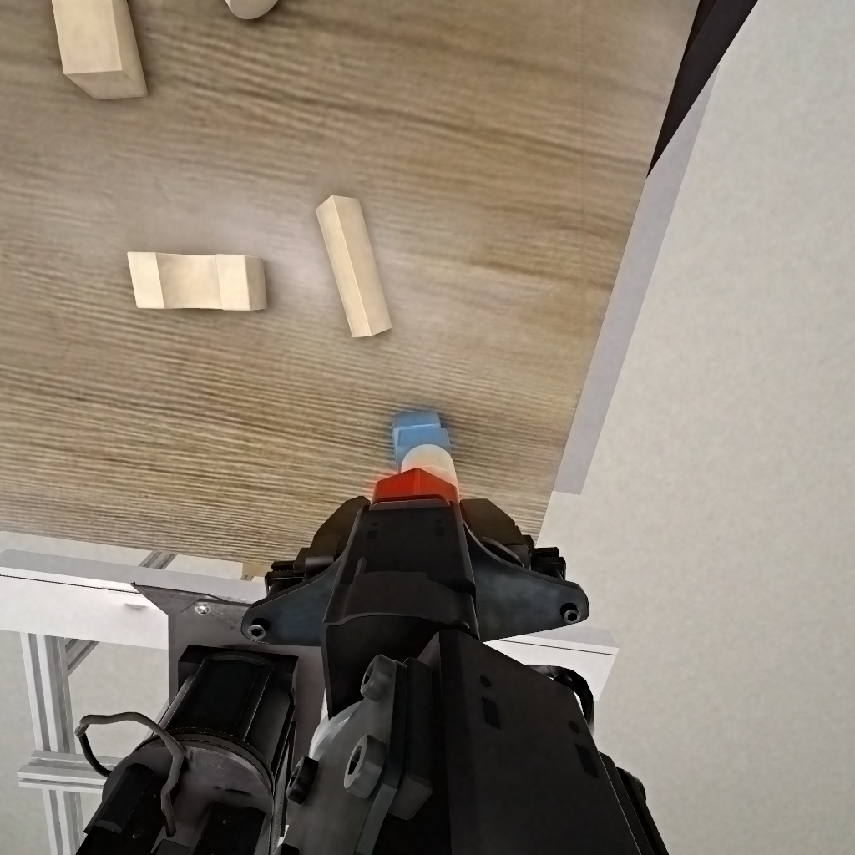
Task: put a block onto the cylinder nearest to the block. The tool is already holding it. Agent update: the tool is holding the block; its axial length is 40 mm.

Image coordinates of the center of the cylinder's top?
[429, 493]

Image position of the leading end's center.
[418, 504]

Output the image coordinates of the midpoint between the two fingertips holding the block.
[416, 520]

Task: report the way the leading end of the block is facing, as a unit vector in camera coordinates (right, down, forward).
[-0.02, -0.32, 0.95]

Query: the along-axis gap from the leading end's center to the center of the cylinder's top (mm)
2.1 mm

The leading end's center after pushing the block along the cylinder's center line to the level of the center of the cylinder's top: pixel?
[418, 502]

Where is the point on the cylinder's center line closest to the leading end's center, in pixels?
[429, 495]

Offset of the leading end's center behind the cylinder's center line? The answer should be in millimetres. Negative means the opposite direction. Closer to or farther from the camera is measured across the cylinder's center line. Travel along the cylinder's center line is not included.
4.5

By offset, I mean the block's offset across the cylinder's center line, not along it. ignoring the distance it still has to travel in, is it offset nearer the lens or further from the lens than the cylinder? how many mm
further from the lens, 4.5 mm

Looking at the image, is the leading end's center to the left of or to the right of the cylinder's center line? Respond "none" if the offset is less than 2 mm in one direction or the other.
left

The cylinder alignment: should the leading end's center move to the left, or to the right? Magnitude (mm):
right, 5.7 mm

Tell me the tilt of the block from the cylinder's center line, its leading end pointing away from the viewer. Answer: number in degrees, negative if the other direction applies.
-1
